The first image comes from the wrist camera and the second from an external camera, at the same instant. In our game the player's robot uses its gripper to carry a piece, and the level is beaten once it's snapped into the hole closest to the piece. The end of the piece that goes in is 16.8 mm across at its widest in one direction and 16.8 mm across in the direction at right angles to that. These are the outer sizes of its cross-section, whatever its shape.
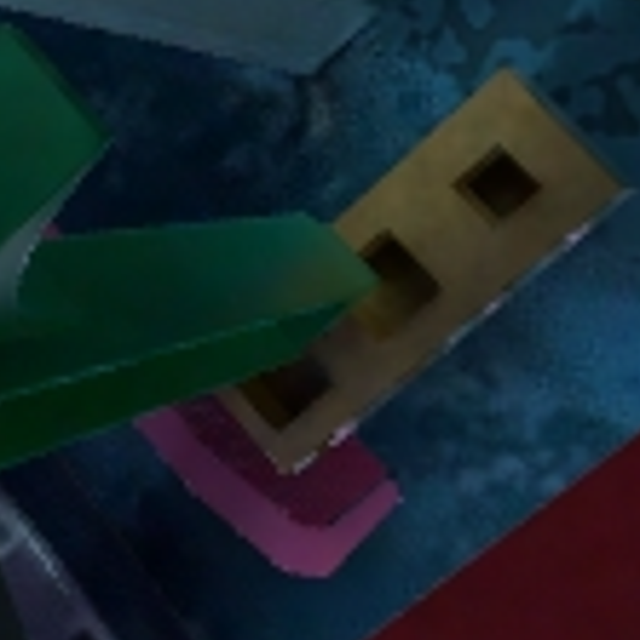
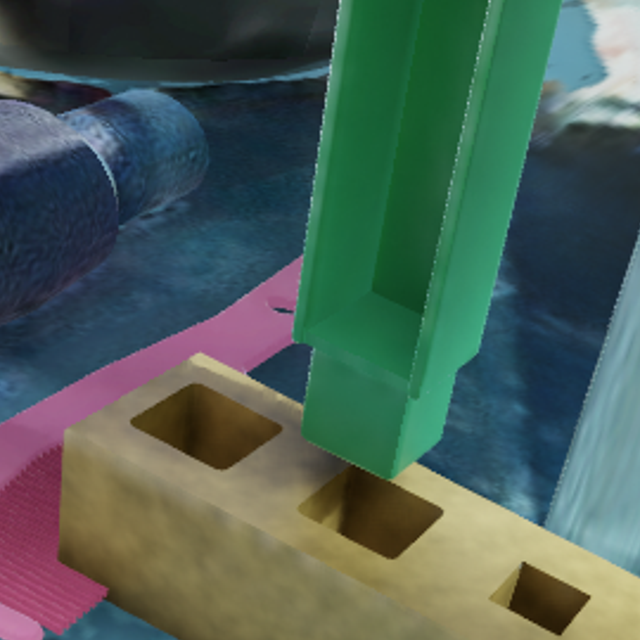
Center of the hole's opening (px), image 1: [383, 285]
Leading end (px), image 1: [326, 278]
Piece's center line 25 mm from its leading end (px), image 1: [288, 287]
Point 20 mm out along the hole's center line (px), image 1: [357, 291]
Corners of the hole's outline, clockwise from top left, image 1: [324, 282], [386, 226], [444, 289], [380, 345]
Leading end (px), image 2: [370, 441]
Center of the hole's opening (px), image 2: [372, 510]
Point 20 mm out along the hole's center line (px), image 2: [396, 402]
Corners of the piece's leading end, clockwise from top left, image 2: [295, 439], [352, 397], [442, 442], [390, 487]
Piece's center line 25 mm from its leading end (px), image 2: [398, 300]
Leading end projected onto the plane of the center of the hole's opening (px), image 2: [364, 470]
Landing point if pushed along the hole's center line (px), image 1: [334, 276]
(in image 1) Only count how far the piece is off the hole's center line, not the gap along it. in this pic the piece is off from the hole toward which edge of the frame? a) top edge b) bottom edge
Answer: a
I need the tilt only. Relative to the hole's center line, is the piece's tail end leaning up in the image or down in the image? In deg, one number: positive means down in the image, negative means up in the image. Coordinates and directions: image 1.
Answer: 1
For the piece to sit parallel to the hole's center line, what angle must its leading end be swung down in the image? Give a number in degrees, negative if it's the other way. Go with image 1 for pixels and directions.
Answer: 1
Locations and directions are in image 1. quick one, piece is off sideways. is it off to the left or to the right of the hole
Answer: to the left
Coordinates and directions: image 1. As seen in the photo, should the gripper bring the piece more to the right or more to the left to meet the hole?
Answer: It should bring it more to the right.
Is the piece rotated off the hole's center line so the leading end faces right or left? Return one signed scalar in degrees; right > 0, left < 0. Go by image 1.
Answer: 0
